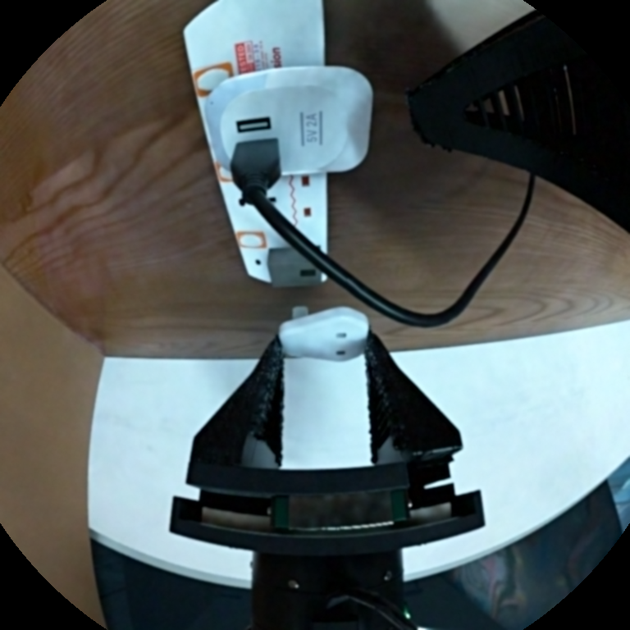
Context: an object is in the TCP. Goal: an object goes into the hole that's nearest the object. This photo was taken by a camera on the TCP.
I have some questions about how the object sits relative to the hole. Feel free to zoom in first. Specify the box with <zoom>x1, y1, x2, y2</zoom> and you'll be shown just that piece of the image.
<zoom>230, 220, 360, 350</zoom>
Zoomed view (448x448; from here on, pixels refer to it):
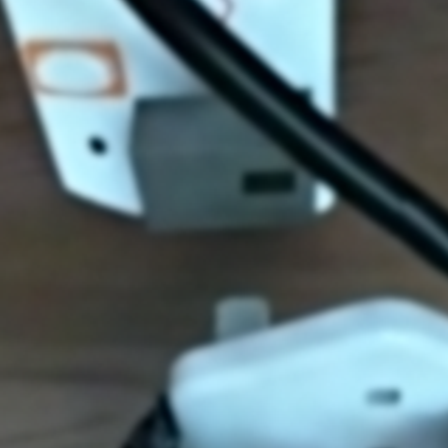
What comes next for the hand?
Swing the object's rear end 2.1° right and 2.8° away from the camera, pivoting on its leading end. Roll it 2.8° clockwise, as seen from its rear end. Move the object 4.8 mm right and 7.7 mm away from the camera. Then guide it straight in.
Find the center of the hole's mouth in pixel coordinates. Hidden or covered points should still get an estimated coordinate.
(268, 182)
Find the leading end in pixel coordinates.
(243, 301)
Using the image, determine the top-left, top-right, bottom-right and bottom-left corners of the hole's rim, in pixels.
(240, 172), (295, 169), (296, 192), (242, 194)
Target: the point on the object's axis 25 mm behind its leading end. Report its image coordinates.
(238, 431)
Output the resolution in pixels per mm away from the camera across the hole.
3.3
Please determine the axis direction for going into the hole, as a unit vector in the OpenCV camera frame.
[-0.03, -0.84, 0.54]
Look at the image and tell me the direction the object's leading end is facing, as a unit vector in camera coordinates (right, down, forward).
[0.00, -0.82, 0.58]
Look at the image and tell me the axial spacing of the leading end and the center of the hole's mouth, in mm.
33.8 mm
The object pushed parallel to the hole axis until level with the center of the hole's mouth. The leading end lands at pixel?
(243, 156)
